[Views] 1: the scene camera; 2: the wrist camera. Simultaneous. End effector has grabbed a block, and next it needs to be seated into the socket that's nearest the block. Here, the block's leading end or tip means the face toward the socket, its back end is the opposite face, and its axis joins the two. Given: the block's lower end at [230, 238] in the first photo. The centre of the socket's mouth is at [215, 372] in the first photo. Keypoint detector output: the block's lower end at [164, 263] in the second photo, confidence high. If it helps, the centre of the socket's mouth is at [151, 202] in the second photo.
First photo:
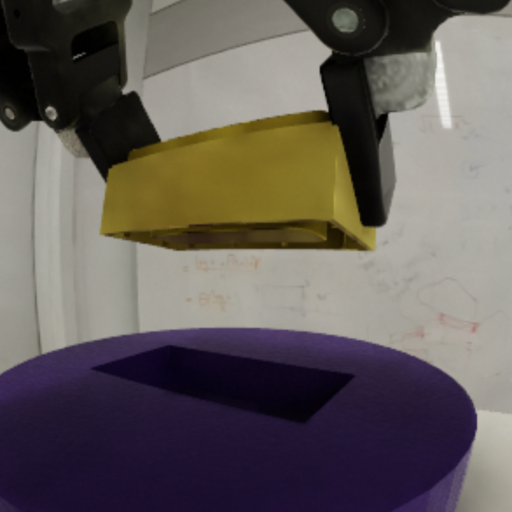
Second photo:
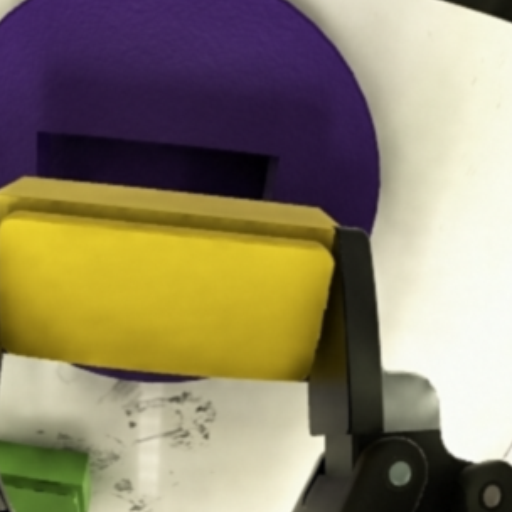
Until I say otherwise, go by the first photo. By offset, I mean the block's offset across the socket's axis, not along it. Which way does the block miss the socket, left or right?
right
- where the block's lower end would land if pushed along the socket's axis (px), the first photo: [231, 376]
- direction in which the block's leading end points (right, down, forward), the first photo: [-0.08, 0.99, 0.08]
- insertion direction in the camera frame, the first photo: [-0.01, 0.98, 0.22]
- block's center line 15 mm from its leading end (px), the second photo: [161, 288]
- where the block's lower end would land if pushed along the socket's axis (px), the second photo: [170, 205]
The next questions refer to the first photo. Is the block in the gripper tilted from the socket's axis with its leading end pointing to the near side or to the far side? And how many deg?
7 degrees to the near side
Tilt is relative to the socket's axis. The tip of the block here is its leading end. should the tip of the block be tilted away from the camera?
yes
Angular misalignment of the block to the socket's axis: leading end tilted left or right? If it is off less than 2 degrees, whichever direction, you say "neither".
left
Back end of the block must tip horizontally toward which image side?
Left
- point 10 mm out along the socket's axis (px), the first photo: [214, 336]
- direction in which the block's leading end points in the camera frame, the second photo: [-0.07, -0.26, 0.96]
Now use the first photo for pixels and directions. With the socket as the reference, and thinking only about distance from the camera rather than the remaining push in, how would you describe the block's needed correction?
Further from the camera
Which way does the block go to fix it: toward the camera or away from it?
Away from the camera, 3.2 mm.
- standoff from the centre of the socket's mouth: 34.9 mm
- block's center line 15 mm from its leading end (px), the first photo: [236, 180]
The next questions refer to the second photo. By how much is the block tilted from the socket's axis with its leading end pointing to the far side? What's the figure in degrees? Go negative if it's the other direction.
9
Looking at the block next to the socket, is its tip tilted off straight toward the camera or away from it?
Its tip is tilted off away from the camera.
